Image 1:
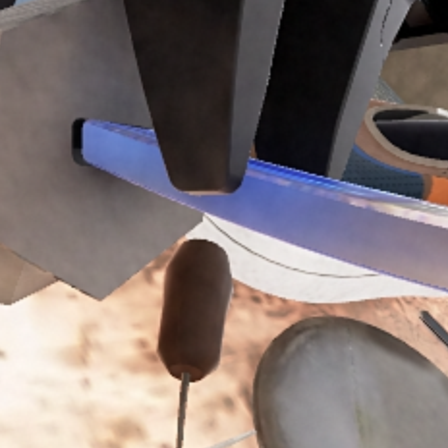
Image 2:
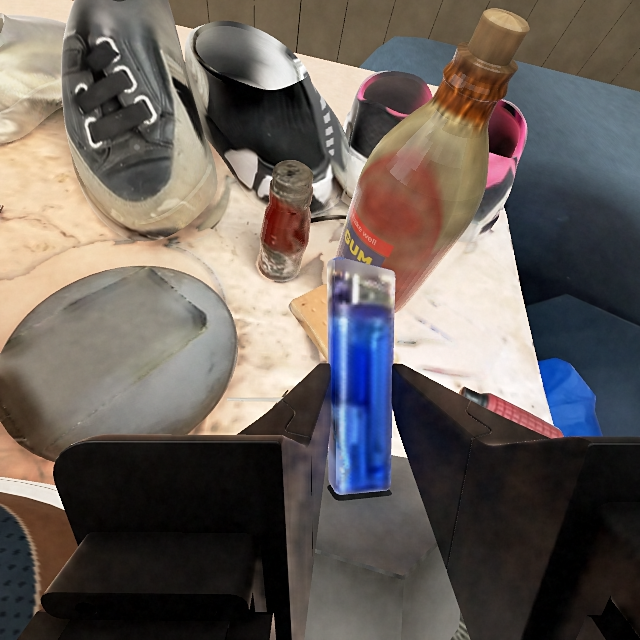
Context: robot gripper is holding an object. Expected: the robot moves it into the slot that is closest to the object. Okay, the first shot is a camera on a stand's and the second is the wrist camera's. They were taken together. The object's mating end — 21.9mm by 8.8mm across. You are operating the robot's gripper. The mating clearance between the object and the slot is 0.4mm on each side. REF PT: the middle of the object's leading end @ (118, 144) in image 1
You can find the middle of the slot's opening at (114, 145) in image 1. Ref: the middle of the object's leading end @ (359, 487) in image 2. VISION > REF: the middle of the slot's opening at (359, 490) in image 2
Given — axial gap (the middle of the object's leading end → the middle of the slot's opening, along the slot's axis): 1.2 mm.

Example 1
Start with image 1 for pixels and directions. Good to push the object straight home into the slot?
No. Turn the object 2 deg counterclockwise, as seen from its tail end. Then slide it straight in.
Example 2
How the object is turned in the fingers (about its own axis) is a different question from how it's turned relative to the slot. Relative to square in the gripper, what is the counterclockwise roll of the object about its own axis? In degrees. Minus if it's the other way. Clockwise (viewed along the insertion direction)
+9
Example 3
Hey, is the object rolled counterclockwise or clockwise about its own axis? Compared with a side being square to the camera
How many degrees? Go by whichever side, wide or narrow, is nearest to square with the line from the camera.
Counterclockwise, 9 deg
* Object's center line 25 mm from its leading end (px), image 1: (194, 171)
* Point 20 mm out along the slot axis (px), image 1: (169, 164)
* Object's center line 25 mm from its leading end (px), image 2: (359, 420)
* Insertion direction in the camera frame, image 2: [-0.03, 1.00, 0.08]
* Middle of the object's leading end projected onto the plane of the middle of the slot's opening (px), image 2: (359, 490)
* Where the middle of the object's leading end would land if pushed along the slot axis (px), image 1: (115, 143)
